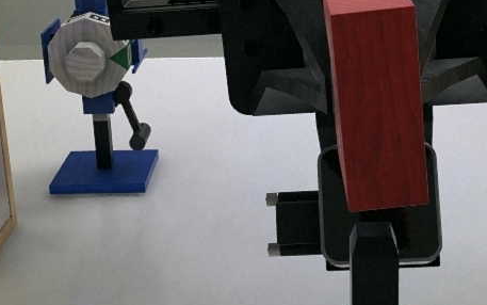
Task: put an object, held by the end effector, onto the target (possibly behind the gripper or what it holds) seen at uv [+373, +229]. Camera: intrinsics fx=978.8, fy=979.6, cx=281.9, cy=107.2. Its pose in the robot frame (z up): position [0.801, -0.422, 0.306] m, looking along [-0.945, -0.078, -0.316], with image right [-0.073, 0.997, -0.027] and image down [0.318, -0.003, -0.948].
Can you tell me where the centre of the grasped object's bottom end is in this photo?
(380, 177)

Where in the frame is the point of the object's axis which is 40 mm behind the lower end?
(367, 25)

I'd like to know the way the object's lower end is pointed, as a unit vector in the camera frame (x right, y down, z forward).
[0.11, 0.95, 0.30]

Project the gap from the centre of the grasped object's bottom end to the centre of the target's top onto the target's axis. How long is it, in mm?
12.1 mm

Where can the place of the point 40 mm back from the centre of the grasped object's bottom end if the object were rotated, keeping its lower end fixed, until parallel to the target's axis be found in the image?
(380, 25)

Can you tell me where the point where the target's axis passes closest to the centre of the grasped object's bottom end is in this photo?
(373, 185)

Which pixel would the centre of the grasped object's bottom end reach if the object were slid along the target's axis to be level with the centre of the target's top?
(380, 220)

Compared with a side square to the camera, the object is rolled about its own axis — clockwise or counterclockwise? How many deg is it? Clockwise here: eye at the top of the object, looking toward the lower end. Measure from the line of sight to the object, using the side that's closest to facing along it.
counterclockwise, 4.2°

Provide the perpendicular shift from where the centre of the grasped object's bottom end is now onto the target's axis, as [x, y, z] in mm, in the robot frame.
[5.3, -1.8, 0.0]

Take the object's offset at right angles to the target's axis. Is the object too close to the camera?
No.

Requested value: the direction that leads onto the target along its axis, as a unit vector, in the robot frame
[0.00, 0.00, -1.00]

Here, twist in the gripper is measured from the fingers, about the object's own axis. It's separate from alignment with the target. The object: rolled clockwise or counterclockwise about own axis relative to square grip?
counterclockwise

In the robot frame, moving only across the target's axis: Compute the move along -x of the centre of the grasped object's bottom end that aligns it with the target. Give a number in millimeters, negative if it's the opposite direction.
-5.3

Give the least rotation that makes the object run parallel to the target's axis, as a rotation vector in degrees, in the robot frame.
[-5, 1, 0]

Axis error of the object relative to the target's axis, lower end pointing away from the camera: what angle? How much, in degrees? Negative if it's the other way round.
-0.4

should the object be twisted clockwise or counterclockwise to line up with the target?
clockwise

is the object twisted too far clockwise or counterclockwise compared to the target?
counterclockwise
